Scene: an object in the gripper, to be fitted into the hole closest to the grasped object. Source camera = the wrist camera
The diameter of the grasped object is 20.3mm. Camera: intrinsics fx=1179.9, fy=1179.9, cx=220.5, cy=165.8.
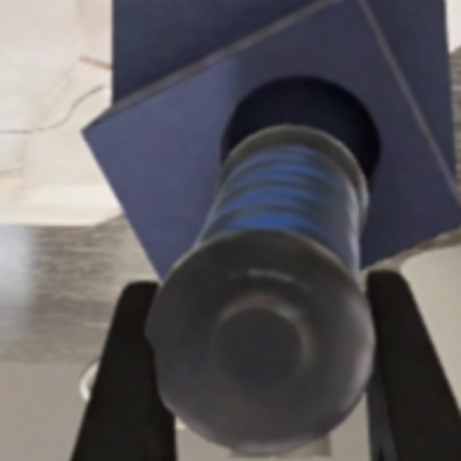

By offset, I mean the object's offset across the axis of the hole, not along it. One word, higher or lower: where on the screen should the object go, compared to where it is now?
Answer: higher

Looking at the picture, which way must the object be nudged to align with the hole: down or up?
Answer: Up

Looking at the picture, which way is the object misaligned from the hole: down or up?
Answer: Down
